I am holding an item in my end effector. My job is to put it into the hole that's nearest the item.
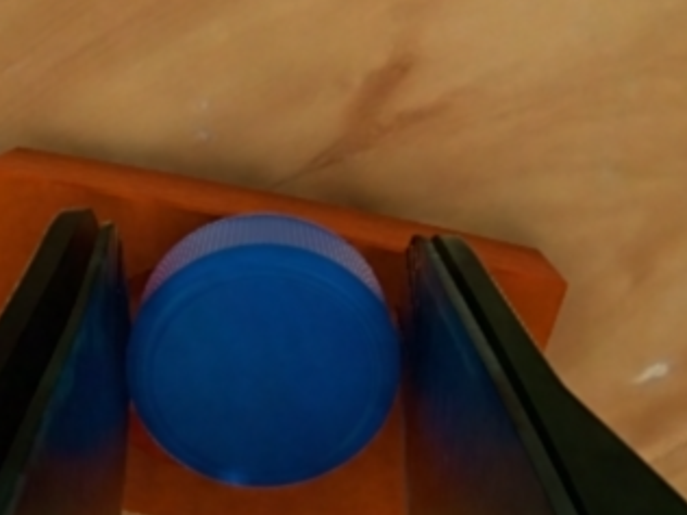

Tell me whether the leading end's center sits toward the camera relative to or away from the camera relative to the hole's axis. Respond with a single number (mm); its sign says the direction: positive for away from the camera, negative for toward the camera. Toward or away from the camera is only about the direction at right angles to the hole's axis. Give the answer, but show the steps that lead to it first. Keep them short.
Leading end at (262, 334), hole at (198, 375)
Gap along the axis ≈ 14.3 mm
Pushed straight in, it lands at (271, 290)
Its miss has a component of 102.1 px toward the camera
Scale that way ≈ 6.14 px/mm
Offset = 102.1 / 6.14 = 16.6 mm
Answer: -16.6

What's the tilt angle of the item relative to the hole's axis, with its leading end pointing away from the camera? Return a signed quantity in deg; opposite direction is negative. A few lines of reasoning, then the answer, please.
Leading end at (262, 334)
10 mm back along its center line: (263, 374)
If it were straight, that would be at (255, 374)
The difference has a component of 2.1 px toward the camera
At about 8.05 px/mm, that's 2.1 / 8.05 = 0.3 mm
Its rear end leans asin(0.3 / 10) = 2° that way, so its leading end points away from the camera
Answer: 2

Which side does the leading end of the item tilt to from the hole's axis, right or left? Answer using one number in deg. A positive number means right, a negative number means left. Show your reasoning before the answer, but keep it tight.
Leading end at (262, 334)
10 mm back along its center line: (263, 374)
If it were straight, that would be at (255, 374)
The difference has a component of 7.8 px right
At about 9.25 px/mm, that's 7.8 / 9.25 = 0.8 mm
Its rear end leans asin(0.8 / 10) = 5° that way, so its leading end points left
Answer: -5
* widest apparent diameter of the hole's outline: 238 px
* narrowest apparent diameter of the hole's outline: 204 px
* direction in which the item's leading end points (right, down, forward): [0.03, -0.35, 0.93]
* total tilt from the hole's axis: 5°
